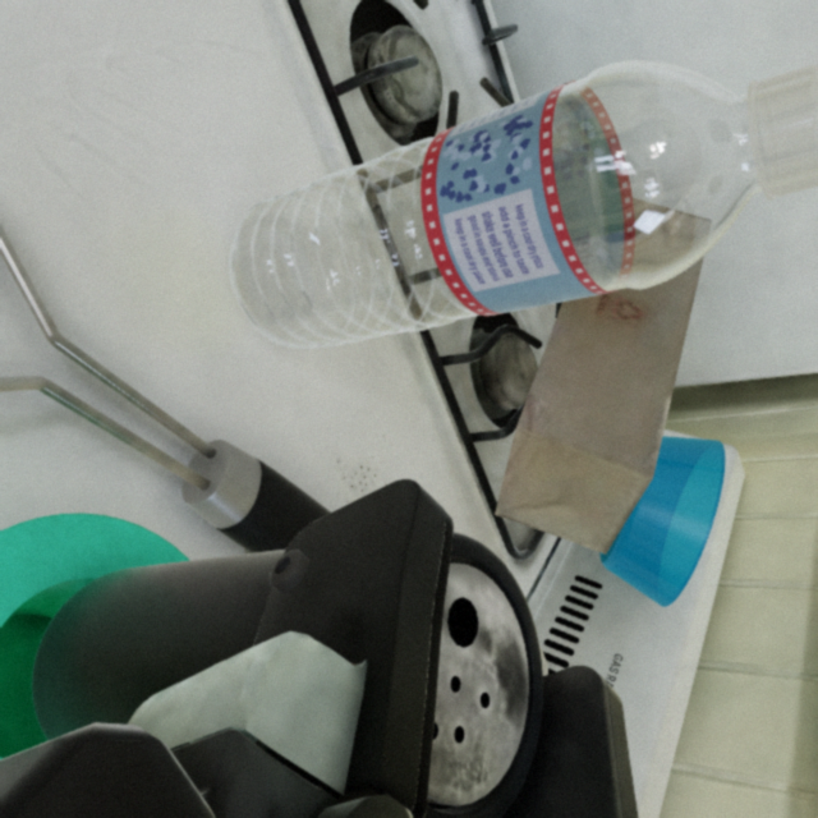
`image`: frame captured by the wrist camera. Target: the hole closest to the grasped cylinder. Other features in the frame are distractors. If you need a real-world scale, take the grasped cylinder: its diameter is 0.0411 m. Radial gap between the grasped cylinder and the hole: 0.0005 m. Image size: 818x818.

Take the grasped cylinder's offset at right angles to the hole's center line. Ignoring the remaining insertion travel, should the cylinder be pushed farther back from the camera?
No.
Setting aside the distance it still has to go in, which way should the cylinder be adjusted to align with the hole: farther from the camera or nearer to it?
Nearer
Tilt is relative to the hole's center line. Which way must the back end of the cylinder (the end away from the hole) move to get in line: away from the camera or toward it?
Away from the camera
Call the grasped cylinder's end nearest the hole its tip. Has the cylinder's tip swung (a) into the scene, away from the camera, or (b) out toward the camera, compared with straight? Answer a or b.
a
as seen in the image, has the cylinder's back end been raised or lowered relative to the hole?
it's been lowered.
